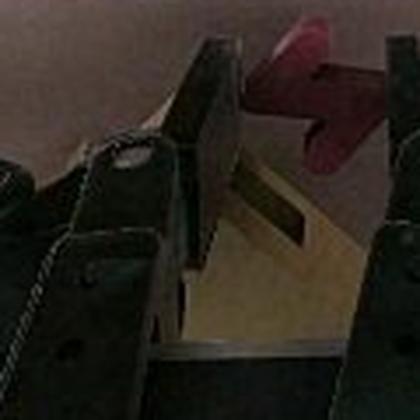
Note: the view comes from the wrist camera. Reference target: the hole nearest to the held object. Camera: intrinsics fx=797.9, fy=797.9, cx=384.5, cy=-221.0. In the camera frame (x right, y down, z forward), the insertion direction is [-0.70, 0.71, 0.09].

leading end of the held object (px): [279, 134]
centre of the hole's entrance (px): [258, 193]
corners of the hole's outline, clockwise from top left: [215, 139], [305, 216], [302, 249], [206, 168]
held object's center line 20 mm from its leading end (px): [347, 61]
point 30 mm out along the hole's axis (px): [363, 90]
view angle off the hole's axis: 60 degrees
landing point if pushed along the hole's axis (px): [242, 171]
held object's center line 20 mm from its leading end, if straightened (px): [349, 65]
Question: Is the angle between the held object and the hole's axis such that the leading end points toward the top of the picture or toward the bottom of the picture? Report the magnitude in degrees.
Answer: down, 2 degrees
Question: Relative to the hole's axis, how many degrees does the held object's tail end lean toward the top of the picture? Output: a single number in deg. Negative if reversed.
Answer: +2
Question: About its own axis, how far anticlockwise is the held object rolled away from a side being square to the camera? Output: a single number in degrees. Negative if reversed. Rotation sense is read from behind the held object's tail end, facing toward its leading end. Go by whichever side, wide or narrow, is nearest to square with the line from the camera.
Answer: +15
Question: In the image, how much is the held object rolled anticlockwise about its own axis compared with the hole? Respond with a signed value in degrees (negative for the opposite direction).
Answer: -4
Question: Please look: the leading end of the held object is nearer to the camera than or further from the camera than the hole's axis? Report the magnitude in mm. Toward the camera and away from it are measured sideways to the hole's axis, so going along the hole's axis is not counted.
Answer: further, 0.3 mm
